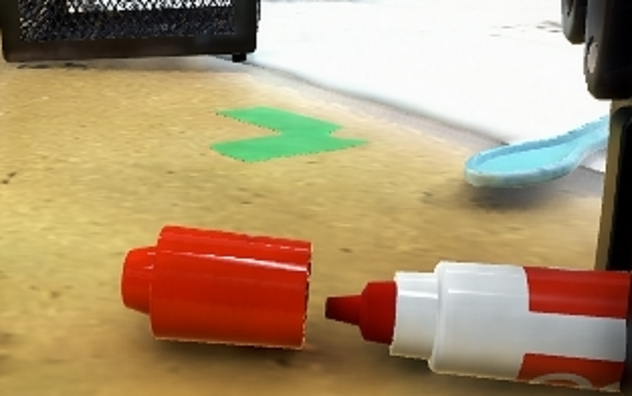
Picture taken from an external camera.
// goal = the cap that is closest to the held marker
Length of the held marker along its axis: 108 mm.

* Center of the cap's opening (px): (307, 295)
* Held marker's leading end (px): (325, 307)
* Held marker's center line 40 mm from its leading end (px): (611, 330)
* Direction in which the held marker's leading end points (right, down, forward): [-0.97, -0.07, 0.23]
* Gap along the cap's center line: 2.8 mm
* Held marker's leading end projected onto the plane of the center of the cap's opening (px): (306, 305)
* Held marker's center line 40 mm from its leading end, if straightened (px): (611, 334)
